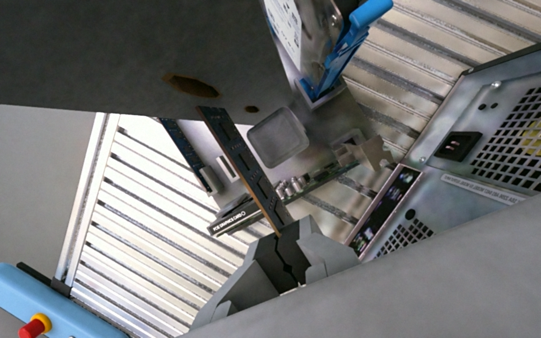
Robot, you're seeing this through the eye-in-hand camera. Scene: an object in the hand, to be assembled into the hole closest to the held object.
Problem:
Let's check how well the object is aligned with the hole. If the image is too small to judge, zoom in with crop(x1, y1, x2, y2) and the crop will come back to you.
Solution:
crop(110, 40, 380, 310)
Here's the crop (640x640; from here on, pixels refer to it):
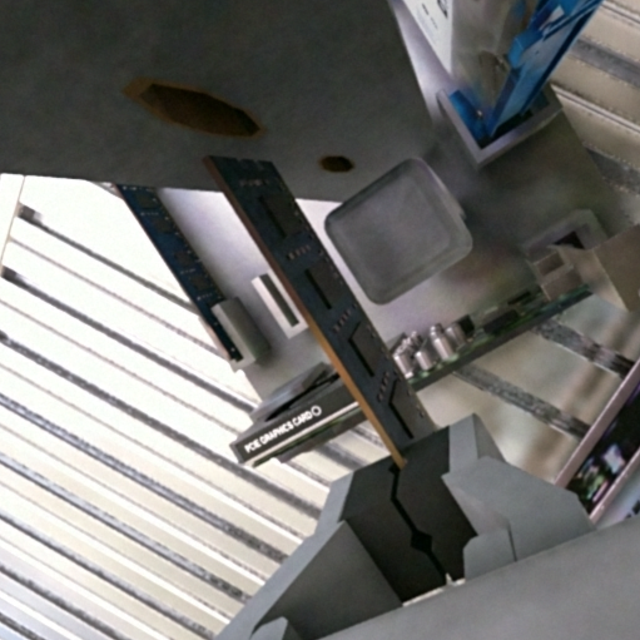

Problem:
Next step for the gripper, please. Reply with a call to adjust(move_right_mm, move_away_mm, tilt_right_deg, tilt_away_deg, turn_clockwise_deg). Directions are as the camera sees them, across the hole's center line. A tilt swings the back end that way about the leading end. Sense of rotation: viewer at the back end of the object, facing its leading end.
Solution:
adjust(-0.3, -14.2, 1, -5, 0)
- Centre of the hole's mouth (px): (211, 116)
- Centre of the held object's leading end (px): (242, 160)
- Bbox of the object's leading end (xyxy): [200, 155, 272, 164]
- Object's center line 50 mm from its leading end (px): (381, 382)
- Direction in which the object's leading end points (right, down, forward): [-0.52, -0.84, -0.15]
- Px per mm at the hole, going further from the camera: 2.8
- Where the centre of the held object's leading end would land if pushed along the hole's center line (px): (231, 144)
